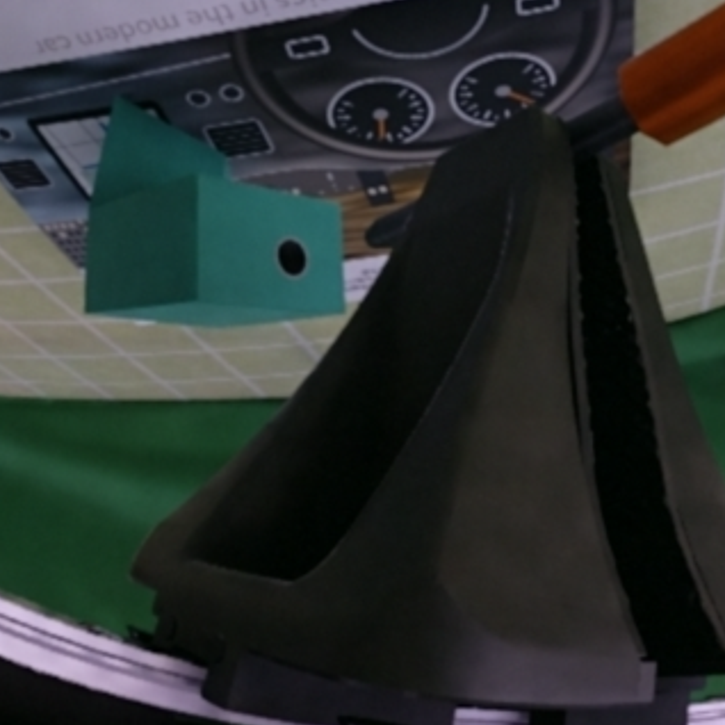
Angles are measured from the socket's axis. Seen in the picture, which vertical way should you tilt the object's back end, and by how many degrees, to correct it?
Down, 7°
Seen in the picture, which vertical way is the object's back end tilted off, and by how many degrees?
Up, 7°
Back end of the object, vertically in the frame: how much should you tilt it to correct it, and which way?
7°, down
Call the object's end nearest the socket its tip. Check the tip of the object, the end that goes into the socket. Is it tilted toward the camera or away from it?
Away from it
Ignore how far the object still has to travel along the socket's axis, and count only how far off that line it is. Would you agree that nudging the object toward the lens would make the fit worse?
No
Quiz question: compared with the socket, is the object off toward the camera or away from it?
Away from it
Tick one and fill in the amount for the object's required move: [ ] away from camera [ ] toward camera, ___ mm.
Toward camera, 2.9 mm
